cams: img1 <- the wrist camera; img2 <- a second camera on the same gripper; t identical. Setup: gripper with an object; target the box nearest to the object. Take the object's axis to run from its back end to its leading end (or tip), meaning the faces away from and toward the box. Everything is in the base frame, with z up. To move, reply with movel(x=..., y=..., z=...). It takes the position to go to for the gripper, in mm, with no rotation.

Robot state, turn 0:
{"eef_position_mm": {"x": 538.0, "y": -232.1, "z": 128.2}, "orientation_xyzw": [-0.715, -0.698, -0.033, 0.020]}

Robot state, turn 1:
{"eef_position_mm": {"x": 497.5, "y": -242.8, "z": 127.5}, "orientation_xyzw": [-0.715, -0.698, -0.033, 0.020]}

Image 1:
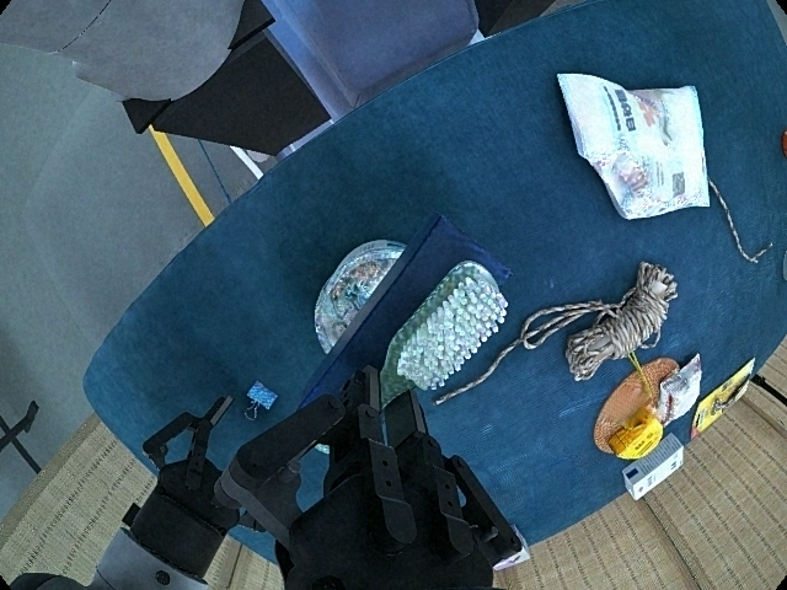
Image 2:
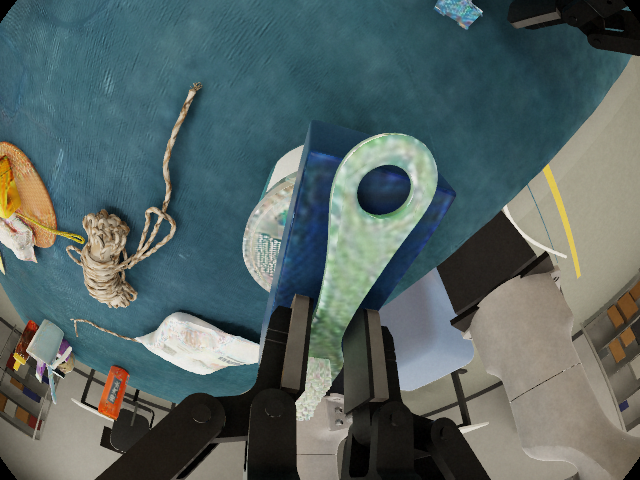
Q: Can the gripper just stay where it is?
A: movel(x=497.5, y=-242.8, z=127.5)
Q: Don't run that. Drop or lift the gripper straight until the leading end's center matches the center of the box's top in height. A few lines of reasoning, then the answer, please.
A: Now at {"x": 497.5, "y": -242.8, "z": 127.5}
Move by {"x": 0.0, "y": 0.0, "z": -13.5}
x: 497.5 + 0.0 = 497.5
y: -242.8 + 0.0 = -242.8
z: 127.5 - 13.5 = 114.0
Final answer: movel(x=497.5, y=-242.8, z=114.0)
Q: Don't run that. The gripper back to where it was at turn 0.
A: movel(x=538.0, y=-232.1, z=128.2)
